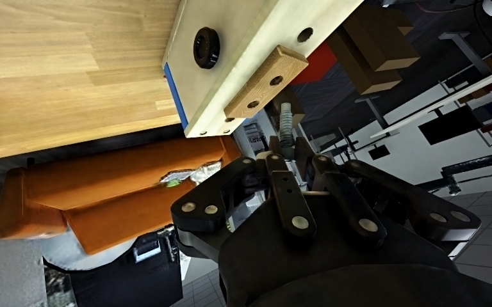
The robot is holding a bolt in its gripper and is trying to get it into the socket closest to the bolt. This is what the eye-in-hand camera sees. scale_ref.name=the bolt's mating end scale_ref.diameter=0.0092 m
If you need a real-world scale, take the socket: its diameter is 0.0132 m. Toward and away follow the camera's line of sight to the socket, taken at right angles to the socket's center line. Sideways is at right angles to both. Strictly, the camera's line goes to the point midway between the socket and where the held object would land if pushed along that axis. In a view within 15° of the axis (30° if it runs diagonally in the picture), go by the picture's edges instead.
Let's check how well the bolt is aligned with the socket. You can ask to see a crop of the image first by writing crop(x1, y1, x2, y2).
crop(230, 60, 330, 160)
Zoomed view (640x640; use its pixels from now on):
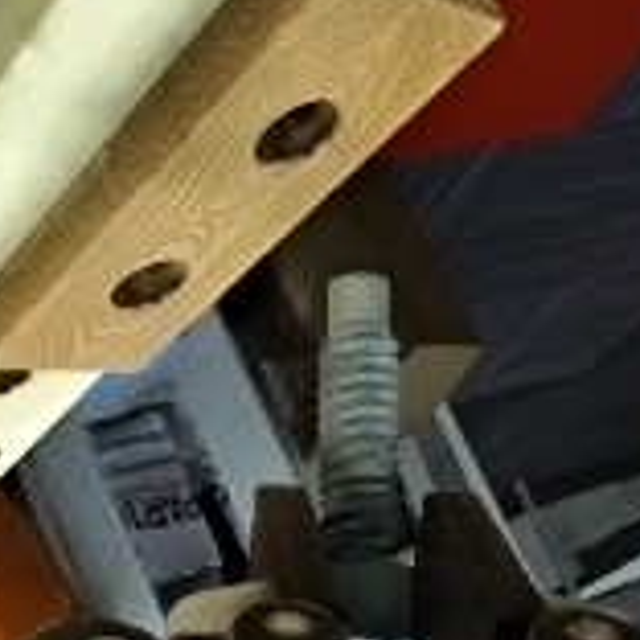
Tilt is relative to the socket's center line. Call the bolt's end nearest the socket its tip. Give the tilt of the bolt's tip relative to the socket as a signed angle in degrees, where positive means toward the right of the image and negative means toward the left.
+24°
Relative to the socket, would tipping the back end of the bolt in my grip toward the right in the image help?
Yes
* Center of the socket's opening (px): [297, 135]
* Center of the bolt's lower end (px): [358, 283]
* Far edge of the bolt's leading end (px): [363, 295]
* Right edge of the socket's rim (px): [338, 110]
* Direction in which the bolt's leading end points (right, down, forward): [0.03, -0.98, 0.18]
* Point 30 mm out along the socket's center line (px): [384, 306]
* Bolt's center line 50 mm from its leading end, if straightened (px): [518, 599]
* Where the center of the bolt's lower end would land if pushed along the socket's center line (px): [286, 141]
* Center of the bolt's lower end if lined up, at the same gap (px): [370, 277]
